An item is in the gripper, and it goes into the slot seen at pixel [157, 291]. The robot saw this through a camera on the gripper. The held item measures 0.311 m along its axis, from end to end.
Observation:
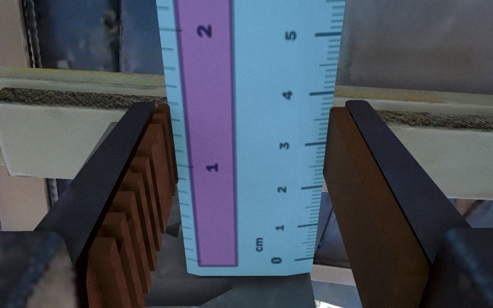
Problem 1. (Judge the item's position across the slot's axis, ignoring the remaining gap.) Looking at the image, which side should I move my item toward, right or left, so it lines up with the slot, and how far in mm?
Left, 22 mm
